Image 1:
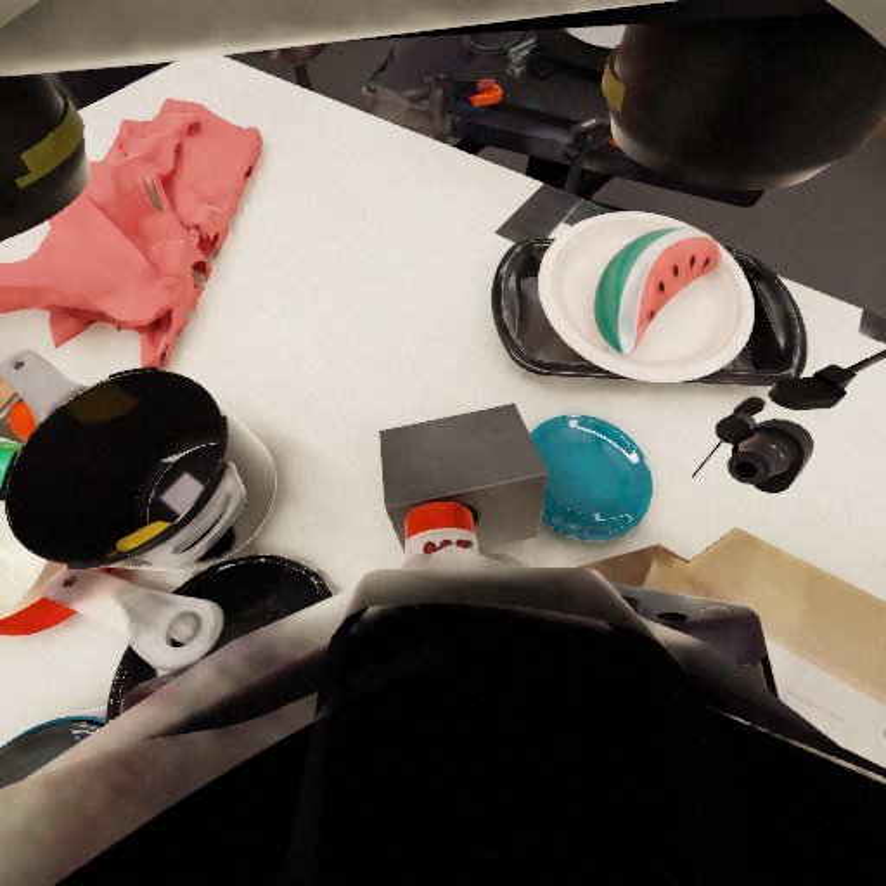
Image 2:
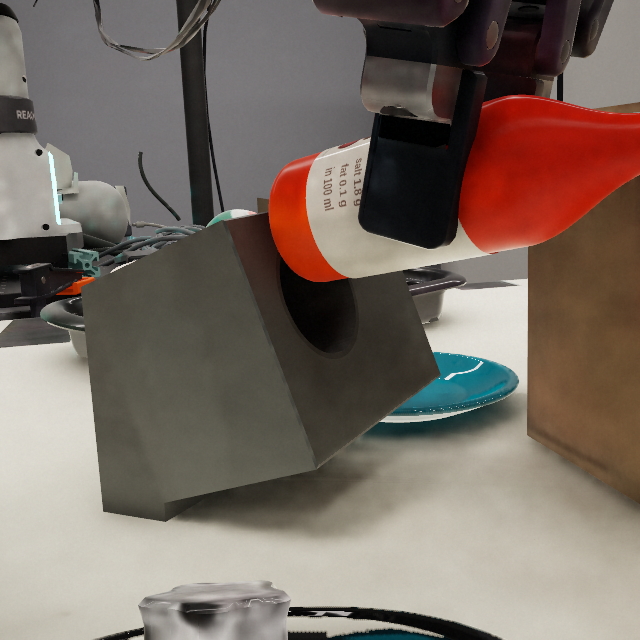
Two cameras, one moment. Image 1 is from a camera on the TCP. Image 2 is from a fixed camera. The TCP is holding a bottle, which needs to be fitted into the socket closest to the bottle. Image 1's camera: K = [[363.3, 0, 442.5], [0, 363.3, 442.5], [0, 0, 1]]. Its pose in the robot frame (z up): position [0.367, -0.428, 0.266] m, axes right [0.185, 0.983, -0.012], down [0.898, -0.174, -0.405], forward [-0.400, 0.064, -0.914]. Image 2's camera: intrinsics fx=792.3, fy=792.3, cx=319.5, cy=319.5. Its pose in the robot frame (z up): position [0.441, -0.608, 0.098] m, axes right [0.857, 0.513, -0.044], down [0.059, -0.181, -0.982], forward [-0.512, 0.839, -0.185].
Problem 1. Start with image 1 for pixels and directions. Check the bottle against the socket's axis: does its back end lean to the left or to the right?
left
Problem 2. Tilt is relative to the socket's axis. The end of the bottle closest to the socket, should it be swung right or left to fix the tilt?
It should be swung left.
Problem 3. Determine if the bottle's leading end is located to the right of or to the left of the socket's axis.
left
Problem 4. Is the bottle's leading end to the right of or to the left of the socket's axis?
left
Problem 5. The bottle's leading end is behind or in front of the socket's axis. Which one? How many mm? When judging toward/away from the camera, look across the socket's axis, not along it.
in front, 19.2 mm
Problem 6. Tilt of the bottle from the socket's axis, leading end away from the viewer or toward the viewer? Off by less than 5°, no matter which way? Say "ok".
toward
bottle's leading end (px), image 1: [438, 514]
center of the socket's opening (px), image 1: [448, 522]
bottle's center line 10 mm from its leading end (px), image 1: [439, 533]
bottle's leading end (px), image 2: [303, 223]
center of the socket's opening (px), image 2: [319, 293]
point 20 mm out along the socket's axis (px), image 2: [379, 271]
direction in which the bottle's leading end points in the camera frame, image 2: [-0.79, 0.11, 0.61]
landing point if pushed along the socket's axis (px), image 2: [287, 230]
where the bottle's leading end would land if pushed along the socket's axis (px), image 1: [436, 504]
